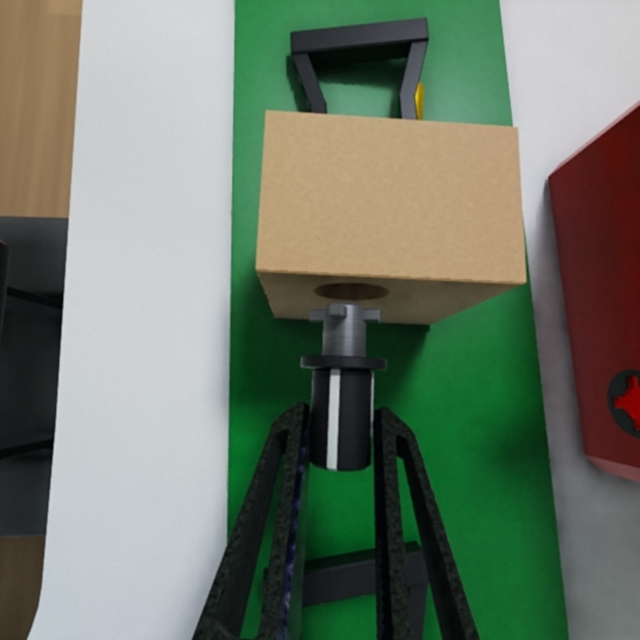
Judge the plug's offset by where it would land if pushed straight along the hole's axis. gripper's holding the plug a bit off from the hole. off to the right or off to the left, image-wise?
to the left
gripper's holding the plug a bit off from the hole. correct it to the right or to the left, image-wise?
to the right
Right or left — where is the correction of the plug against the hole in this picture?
Right
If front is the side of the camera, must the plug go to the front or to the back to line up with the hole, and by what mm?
To the back, 13.3 mm.
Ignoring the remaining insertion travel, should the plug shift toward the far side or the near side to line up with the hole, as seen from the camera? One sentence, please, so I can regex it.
It should shift toward the far side.
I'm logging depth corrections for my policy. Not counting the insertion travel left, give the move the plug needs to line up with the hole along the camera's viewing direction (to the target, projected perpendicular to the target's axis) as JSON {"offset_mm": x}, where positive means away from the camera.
{"offset_mm": 13.3}
